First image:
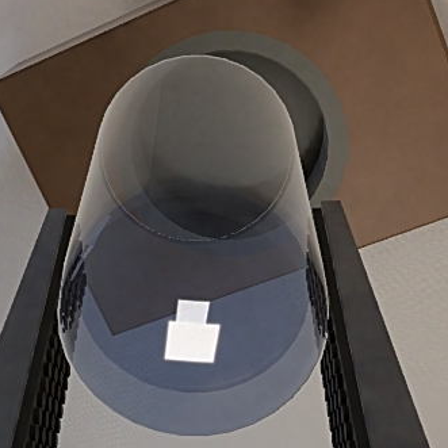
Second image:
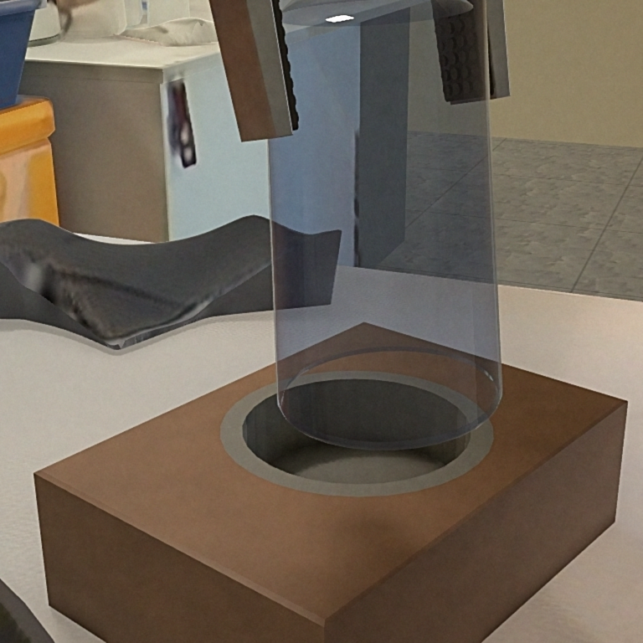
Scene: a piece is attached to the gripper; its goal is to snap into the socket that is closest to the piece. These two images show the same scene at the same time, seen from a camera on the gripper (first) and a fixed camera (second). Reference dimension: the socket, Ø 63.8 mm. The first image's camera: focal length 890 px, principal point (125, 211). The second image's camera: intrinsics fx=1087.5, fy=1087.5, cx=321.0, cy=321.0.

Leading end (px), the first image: (195, 152)
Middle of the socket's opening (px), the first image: (228, 148)
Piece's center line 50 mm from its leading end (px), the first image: (194, 204)
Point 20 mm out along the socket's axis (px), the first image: (225, 166)
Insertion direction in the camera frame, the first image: [0.14, -0.33, 0.93]
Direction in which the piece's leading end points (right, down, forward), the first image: [0.08, -0.34, 0.94]
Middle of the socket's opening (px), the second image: (356, 426)
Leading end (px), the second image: (389, 396)
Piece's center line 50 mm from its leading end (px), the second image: (382, 226)
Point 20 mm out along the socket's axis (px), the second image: (356, 361)
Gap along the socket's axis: 0.7 cm
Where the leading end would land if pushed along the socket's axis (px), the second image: (388, 420)
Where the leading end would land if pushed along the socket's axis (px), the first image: (197, 146)

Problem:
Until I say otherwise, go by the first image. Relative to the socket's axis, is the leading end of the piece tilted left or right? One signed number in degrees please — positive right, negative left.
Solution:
-3

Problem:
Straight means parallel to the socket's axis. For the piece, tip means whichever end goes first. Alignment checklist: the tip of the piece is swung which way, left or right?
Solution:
left

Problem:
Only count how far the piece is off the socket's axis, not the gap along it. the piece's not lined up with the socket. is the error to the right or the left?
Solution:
to the left

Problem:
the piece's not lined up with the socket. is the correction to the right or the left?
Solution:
to the right

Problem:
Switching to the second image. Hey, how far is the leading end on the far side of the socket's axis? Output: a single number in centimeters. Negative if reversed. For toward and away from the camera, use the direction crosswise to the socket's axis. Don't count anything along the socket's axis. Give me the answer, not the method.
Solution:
0.4

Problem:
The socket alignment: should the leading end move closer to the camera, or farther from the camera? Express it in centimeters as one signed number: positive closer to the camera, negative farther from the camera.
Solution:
0.4
